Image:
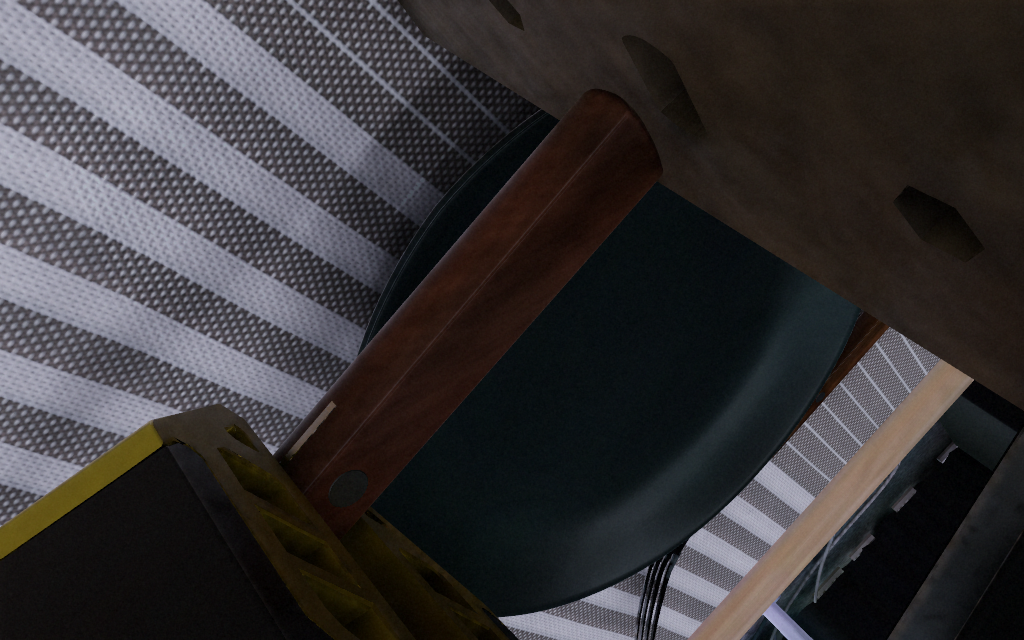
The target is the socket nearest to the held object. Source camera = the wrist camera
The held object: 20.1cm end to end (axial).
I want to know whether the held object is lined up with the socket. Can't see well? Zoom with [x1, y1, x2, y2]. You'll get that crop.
[320, 0, 770, 450]
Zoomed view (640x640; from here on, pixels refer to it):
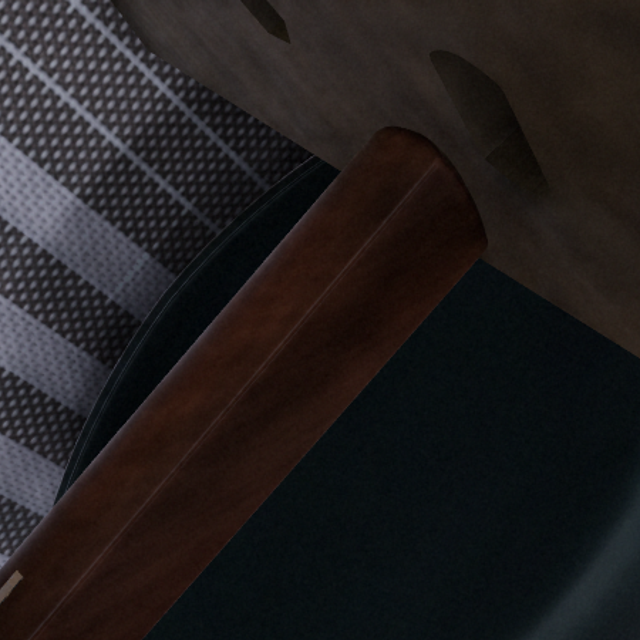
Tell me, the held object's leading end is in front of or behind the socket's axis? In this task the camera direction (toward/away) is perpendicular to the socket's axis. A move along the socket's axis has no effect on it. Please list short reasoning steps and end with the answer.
Leading end at (447, 172), socket at (491, 124)
Gap along the axis ≈ 3.7 mm
Pushed straight in, it lands at (474, 146)
Its miss has a component of 26.4 px away from the viewer
Scale that way ≈ 3.35 px/mm
Offset = 26.4 / 3.35 = 7.9 mm
=> Behind
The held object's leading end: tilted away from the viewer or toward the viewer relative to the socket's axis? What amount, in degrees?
6° away
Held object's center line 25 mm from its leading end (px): (283, 363)
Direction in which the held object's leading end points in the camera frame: [0.64, -0.76, 0.11]
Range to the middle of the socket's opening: 11.9 cm
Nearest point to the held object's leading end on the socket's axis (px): (462, 153)
